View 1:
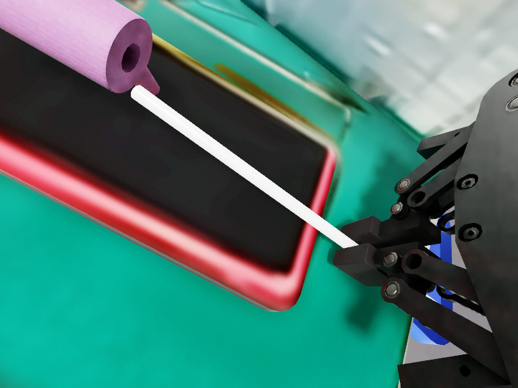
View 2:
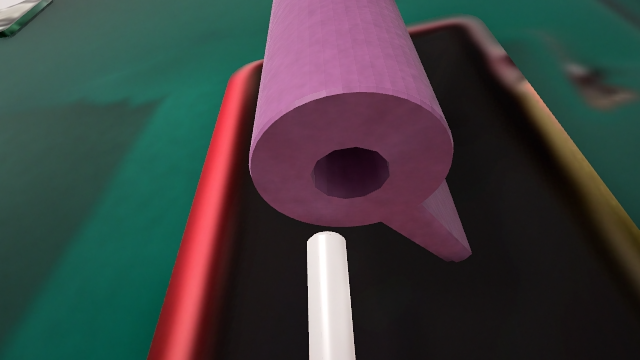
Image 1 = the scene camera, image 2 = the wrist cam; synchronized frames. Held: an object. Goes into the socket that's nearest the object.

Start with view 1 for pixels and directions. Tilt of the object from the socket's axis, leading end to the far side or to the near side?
Near side

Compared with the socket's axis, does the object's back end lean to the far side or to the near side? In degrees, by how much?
Far side, 7 degrees

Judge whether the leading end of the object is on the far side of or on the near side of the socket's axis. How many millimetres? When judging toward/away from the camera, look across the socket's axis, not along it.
Far side, 3 mm

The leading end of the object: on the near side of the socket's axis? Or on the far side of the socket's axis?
Far side

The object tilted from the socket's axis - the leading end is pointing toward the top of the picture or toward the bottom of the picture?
Up

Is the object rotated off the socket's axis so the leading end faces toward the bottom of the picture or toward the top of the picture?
Up
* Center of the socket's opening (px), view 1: (131, 58)
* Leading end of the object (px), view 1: (134, 90)
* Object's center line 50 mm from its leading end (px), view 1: (262, 183)
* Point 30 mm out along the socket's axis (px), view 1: (222, 112)
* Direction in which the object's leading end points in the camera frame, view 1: [-0.79, -0.56, -0.26]
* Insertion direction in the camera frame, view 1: [-0.86, -0.48, -0.13]
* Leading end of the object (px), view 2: (326, 236)
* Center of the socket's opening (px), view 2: (350, 175)
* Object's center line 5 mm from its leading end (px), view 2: (328, 277)
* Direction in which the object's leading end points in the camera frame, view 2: [-0.04, -0.86, 0.50]
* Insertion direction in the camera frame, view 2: [-0.03, -0.77, 0.64]
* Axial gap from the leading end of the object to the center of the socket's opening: 3 mm
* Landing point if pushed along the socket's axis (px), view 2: (325, 214)
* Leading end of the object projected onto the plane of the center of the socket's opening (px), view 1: (124, 84)

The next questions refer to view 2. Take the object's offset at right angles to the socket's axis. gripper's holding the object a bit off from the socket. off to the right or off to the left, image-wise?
to the left

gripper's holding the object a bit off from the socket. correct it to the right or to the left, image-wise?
to the right

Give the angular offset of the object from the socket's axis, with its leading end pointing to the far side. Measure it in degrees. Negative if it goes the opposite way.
-9

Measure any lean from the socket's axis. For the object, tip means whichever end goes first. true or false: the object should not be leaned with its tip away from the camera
false
